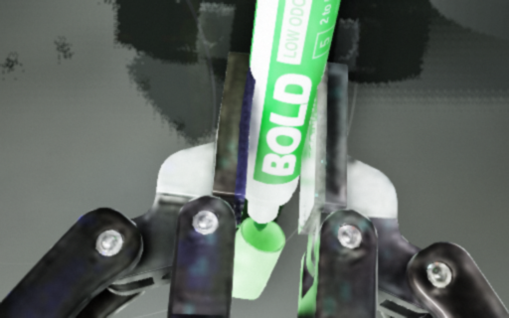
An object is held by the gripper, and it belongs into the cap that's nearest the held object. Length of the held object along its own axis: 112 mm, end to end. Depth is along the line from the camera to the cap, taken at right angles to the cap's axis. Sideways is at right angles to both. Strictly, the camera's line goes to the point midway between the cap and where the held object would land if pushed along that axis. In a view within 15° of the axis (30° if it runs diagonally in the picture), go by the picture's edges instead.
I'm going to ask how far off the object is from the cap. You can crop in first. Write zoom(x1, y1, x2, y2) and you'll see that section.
zoom(200, 150, 310, 260)
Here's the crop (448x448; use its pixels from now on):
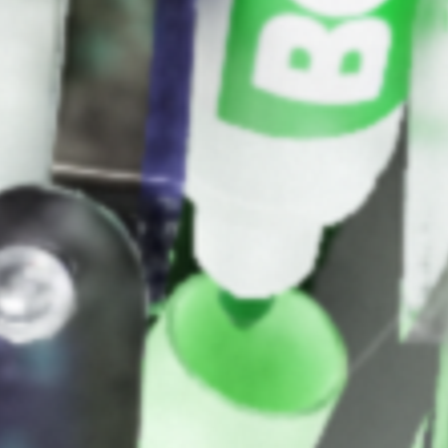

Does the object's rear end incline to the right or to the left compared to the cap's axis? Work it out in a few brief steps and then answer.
Leading end at [242, 322]
30 mm back along its center line: [288, 44]
If it were straight, that would be at [384, 44]
The difference has a component of 84.2 px to the left
At about 14.63 px/mm, that's 84.2 / 14.63 = 5.8 mm
Its rear end leans asin(5.8 / 30) = 11° that way, so its leading end points to the right
=> left

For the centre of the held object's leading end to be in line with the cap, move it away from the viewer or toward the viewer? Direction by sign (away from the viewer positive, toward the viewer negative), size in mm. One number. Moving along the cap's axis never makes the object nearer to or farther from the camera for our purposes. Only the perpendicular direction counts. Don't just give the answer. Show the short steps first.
Leading end at [242, 322], cap at [257, 341]
Gap along the axis ≈ 3.1 mm
Pushed straight in, it lands at [229, 348]
Its miss has a component of 18.6 px toward the viewer
Scale that way ≈ 9.14 px/mm
Offset = 18.6 / 9.14 = 2.0 mm
=> 2.0

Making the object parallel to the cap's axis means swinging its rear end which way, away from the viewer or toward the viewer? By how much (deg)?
away, 7°

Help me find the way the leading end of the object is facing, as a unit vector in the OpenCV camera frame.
[-0.10, 0.71, 0.69]
